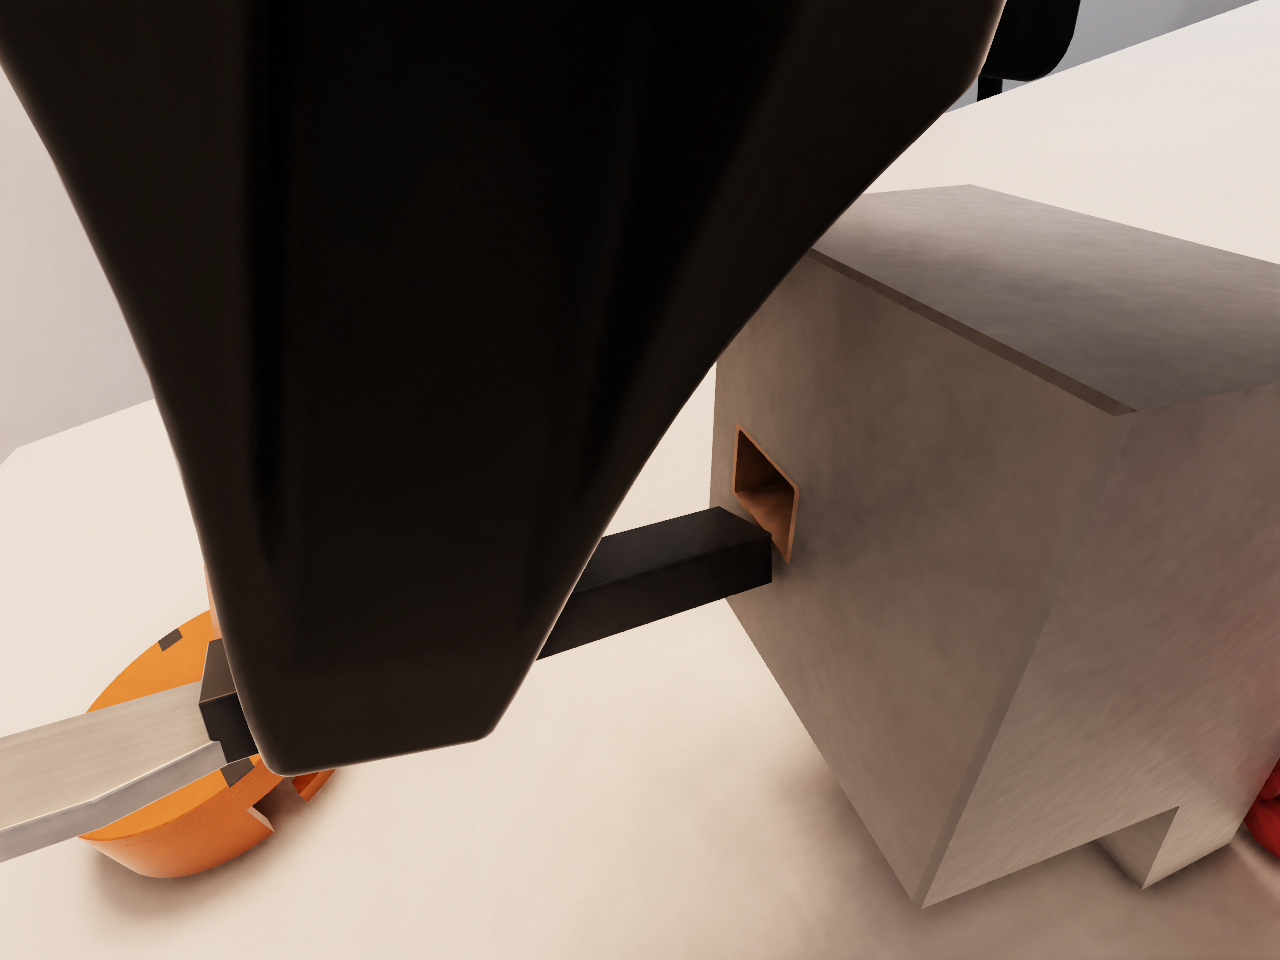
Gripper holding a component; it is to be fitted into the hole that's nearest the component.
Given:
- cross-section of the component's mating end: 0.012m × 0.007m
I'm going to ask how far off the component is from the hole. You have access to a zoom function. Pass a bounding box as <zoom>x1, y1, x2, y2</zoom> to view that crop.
<zoom>470, 400, 860, 790</zoom>
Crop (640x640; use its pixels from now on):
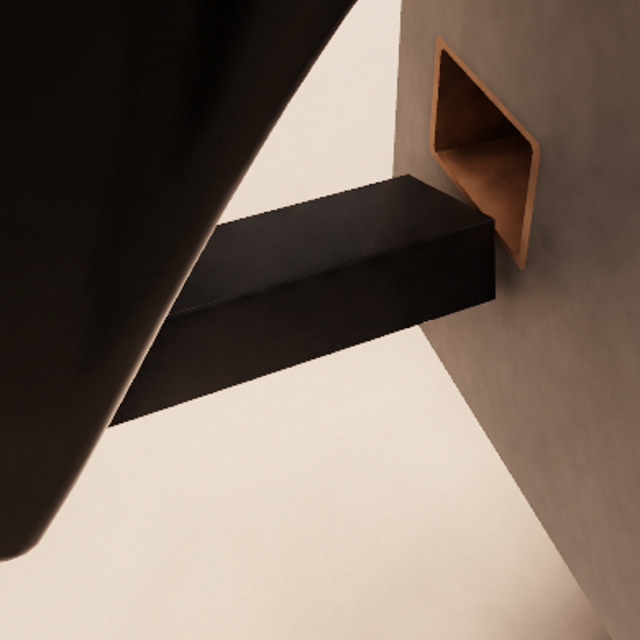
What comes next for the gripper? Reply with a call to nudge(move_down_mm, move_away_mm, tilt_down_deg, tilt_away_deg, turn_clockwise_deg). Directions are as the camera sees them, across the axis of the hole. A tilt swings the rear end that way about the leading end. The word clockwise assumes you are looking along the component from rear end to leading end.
nudge(-6.1, -5.2, -3, 10, 15)
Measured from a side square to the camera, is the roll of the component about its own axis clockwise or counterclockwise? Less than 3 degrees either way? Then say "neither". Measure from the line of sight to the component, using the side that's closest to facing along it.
Clockwise
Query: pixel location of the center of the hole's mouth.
(478, 148)
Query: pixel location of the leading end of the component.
(451, 233)
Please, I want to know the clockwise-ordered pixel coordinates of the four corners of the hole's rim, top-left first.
(441, 45), (533, 146), (518, 258), (433, 150)
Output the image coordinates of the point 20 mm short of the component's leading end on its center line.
(229, 299)
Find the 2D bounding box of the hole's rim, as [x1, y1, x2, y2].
[433, 45, 533, 258]
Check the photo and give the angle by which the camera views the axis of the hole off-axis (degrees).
65.8 degrees
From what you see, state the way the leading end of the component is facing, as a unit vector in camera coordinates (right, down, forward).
[0.89, -0.21, 0.42]
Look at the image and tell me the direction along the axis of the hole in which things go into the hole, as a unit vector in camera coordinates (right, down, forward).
[0.95, -0.18, 0.25]
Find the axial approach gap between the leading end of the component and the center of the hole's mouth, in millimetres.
1.7 mm
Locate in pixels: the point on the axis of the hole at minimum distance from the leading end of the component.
(459, 152)
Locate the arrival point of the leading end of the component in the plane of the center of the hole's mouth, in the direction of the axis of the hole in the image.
(470, 229)
